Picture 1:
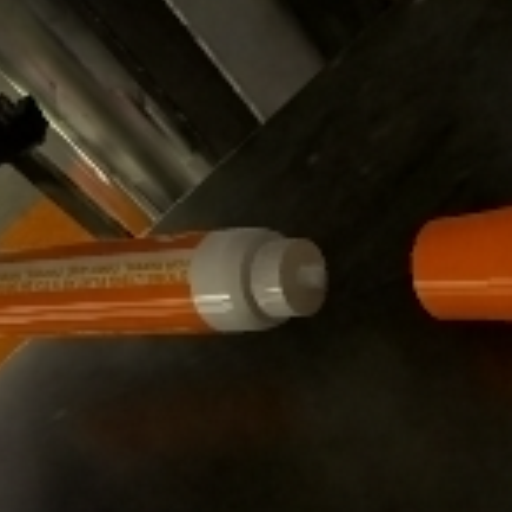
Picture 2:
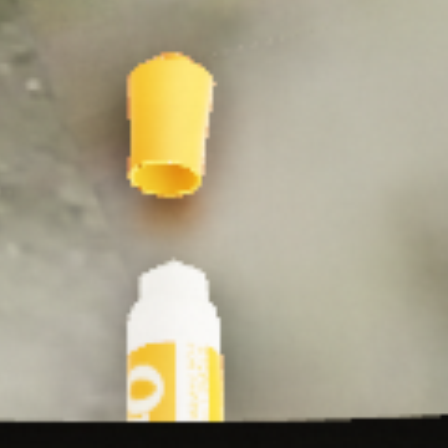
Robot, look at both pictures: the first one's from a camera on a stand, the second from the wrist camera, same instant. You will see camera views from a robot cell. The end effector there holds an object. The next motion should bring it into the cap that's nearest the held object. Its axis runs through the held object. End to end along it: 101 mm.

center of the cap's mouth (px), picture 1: (441, 269)
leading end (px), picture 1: (325, 275)
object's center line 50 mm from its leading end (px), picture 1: (95, 289)
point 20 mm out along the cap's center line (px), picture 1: (339, 276)
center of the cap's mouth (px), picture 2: (165, 178)
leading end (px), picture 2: (172, 261)
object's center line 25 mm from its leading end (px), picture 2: (175, 386)
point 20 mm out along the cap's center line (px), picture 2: (160, 268)
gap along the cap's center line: 20 mm
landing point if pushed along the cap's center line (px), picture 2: (177, 172)
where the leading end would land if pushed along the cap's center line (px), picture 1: (426, 268)
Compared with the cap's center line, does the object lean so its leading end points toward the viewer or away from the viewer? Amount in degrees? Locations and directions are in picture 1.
away, 6 deg
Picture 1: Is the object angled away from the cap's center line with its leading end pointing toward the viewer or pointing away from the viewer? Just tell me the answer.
away
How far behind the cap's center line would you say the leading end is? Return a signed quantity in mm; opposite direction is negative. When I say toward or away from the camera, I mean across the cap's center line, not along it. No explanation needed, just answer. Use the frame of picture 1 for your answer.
-4
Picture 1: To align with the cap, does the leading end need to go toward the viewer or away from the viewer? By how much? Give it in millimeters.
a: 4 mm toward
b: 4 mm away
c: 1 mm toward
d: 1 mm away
b
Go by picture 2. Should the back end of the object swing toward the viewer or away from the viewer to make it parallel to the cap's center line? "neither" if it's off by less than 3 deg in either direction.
away
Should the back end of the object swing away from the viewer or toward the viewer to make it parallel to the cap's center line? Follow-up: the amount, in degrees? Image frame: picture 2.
away, 5 deg
